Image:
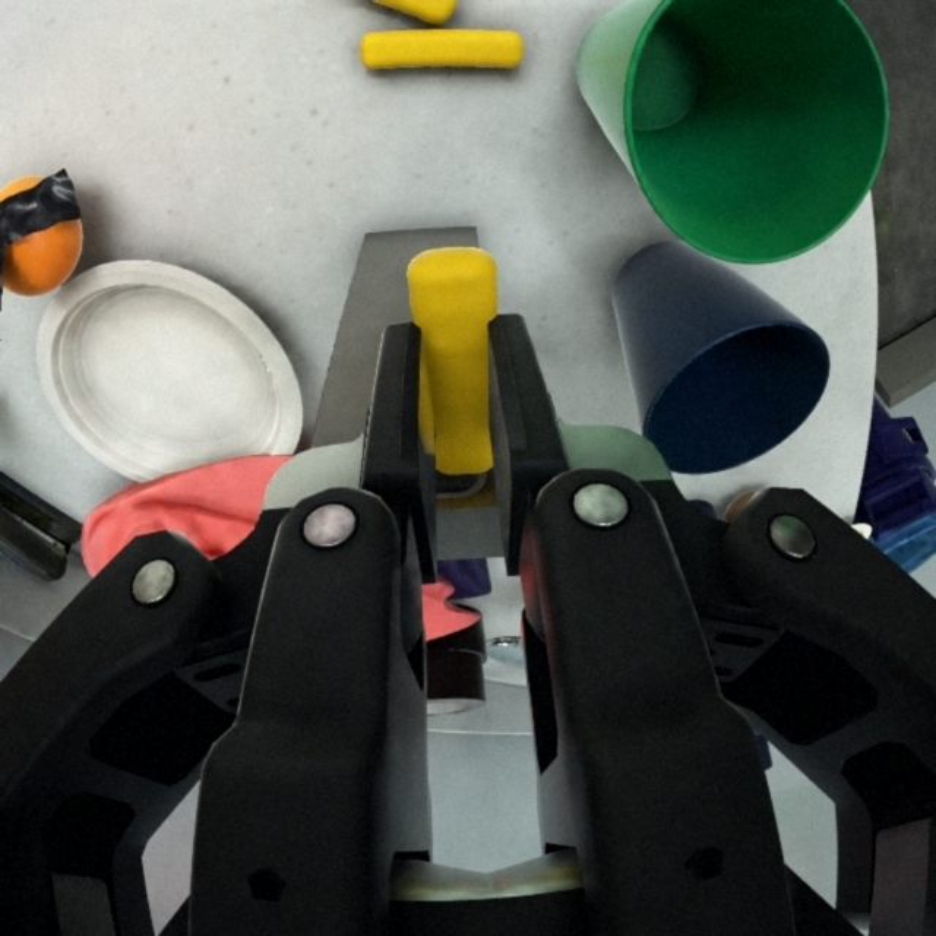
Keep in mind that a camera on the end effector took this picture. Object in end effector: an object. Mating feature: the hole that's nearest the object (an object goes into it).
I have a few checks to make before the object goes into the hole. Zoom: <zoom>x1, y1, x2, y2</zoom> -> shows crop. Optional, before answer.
<zoom>240, 180, 600, 540</zoom>
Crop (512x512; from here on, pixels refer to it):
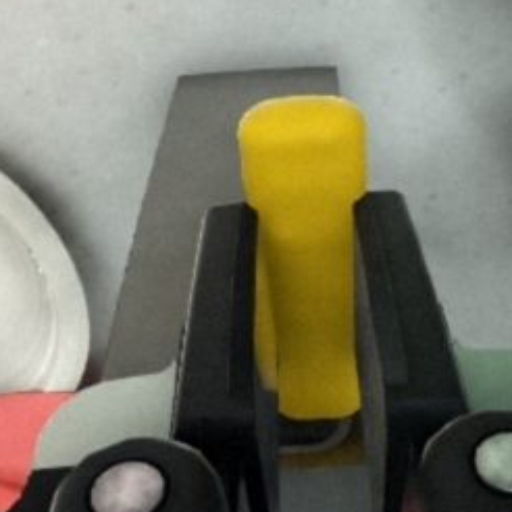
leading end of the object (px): x=320, y=404
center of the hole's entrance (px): x=287, y=414
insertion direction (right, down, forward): [0.01, 0.61, 0.79]
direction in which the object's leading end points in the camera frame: [0.04, 0.69, 0.72]
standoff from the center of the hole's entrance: 1.2 mm
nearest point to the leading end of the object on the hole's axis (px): x=286, y=409
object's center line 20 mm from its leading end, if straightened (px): x=317, y=305
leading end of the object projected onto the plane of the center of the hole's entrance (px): x=320, y=410
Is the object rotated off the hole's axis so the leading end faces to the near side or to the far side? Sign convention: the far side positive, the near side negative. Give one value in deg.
-6.2
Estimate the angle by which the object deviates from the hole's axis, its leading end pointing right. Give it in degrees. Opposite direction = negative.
1.0
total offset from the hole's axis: 4.9 mm
